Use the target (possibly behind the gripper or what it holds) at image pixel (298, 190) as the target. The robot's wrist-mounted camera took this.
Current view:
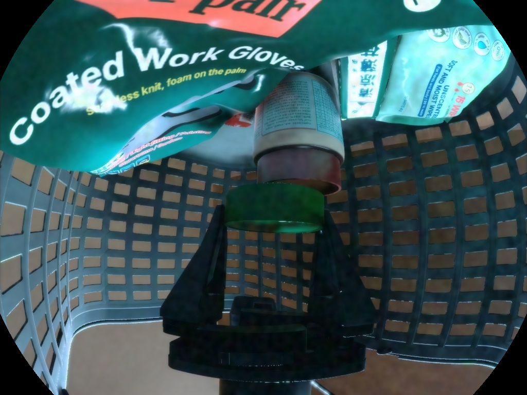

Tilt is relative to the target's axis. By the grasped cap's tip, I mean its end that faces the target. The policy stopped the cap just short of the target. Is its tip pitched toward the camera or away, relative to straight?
Its tip is pitched away from the camera.

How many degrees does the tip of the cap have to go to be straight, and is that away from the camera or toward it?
5°, toward the camera

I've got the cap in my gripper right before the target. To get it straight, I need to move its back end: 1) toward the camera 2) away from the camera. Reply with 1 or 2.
2

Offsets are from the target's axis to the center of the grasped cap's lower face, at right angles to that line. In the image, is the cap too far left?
Yes
